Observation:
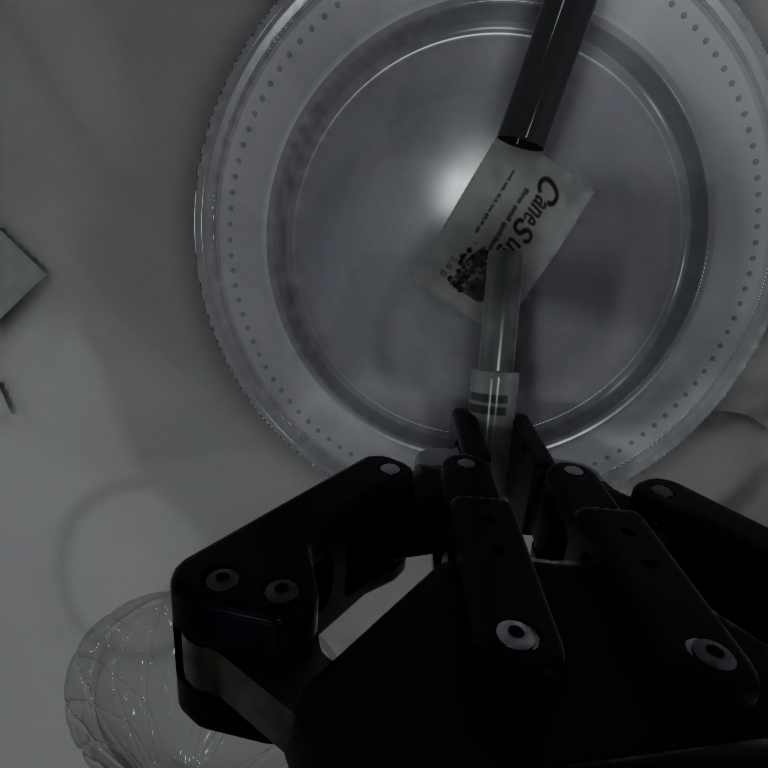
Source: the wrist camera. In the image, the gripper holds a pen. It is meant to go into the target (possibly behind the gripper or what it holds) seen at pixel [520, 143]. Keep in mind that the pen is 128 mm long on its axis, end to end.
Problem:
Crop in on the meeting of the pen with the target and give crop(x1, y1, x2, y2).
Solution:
crop(420, 120, 730, 430)
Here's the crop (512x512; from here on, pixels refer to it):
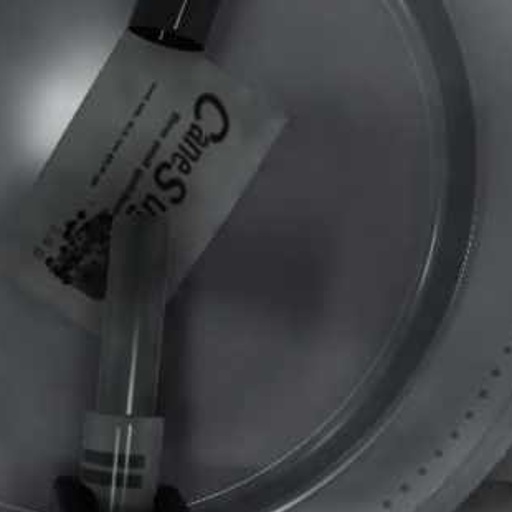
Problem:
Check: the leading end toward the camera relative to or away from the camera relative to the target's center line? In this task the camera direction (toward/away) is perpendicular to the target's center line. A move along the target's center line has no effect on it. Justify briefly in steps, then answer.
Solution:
Leading end at (142, 219), target at (165, 38)
Gap along the axis ≈ 30.9 mm
Pushed straight in, it lands at (206, 44)
Its miss has a component of 5.6 px toward the camera
Scale that way ≈ 1.13 px/mm
Offset = 5.6 / 1.13 = 5.0 mm
=> Toward
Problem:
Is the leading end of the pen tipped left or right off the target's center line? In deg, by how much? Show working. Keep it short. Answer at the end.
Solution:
Leading end at (142, 219)
50 mm back along its center line: (117, 487)
If it were straight, that would be at (53, 463)
The difference has a component of 65.4 px right
At about 5.17 px/mm, that's 65.4 / 5.17 = 12.6 mm
Its back end leans asin(12.6 / 50) = 15° that way, so its leading end points left
=> 15° left
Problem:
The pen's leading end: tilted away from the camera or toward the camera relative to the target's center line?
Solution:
Away
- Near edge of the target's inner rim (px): (167, 30)
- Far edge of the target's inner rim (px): (164, 45)
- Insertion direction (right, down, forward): [0.29, -0.91, -0.30]
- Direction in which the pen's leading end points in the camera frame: [0.07, -0.99, -0.09]
